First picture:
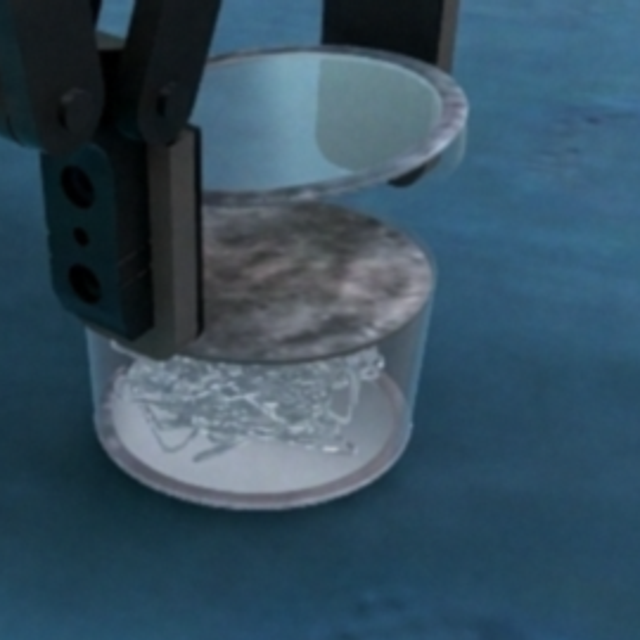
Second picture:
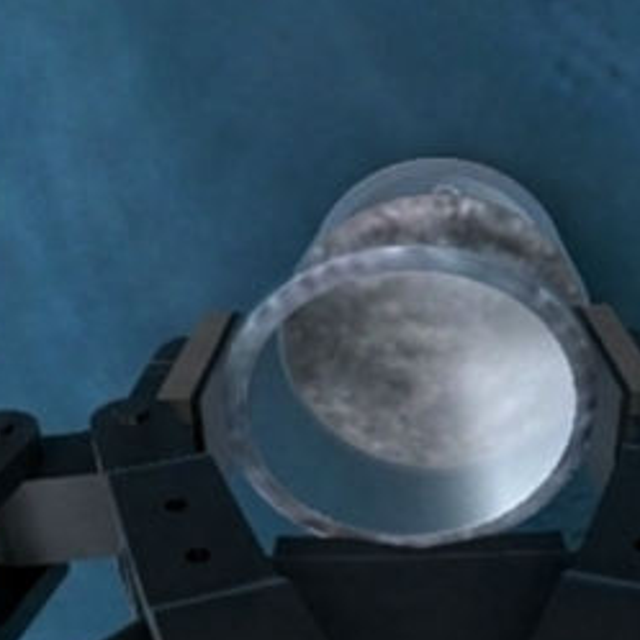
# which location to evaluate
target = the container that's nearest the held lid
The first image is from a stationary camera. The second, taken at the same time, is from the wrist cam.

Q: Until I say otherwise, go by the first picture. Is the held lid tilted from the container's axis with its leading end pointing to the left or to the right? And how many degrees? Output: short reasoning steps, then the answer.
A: Leading end at x=270, y=151
10 mm back along its center line: x=266, y=91
If it were straight, that would be at x=272, y=90
The difference has a component of 6.2 px to the left
At about 6.49 px/mm, that's 6.2 / 6.49 = 1.0 mm
Its rear end leans asin(1.0 / 10) = 6° that way, so its leading end points to the right
=> 6 deg right
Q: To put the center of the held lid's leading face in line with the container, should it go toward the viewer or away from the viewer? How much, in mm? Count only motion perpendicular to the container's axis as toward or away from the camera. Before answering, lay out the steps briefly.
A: The first picture: leading end at x=270, y=151, container at x=256, y=269
The second picture: leading end at x=409, y=398, container at x=435, y=342
Let g be the gap along the axis, d the offset away from the first picture's camera, and s the offset to the right in the first picture
s ≈ 1.5 mm
In the first picture it looks 18.8 mm out along the axis: 0.88 g + 0.47 d = 18.8
In the second picture it looks -3.8 mm across the axis (right is positive): -0.78 d - 0.62 s = -3.8
Solving: g = 19.4 mm, d = 3.7 mm
=> 3.7 mm toward
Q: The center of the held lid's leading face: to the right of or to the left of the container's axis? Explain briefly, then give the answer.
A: Leading end at x=270, y=151, container at x=256, y=269
Gap along the axis ≈ 19.4 mm
Pushed straight on, it lands at x=265, y=259
Its miss has a component of 9.2 px to the right
Scale that way ≈ 6.06 px/mm
Offset = 9.2 / 6.06 = 1.5 mm
=> right
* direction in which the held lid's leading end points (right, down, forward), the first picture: [0.14, 0.80, 0.58]
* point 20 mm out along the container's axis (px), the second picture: x=432, y=396
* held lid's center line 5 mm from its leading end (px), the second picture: x=409, y=416
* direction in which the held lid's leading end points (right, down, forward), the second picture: [0.04, -0.34, 0.94]
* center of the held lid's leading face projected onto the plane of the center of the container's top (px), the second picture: x=414, y=346
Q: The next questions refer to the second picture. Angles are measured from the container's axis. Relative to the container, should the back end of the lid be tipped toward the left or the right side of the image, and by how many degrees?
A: Toward the left side, 4 degrees
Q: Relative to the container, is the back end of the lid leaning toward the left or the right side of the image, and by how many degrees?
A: Toward the right side, 4 degrees
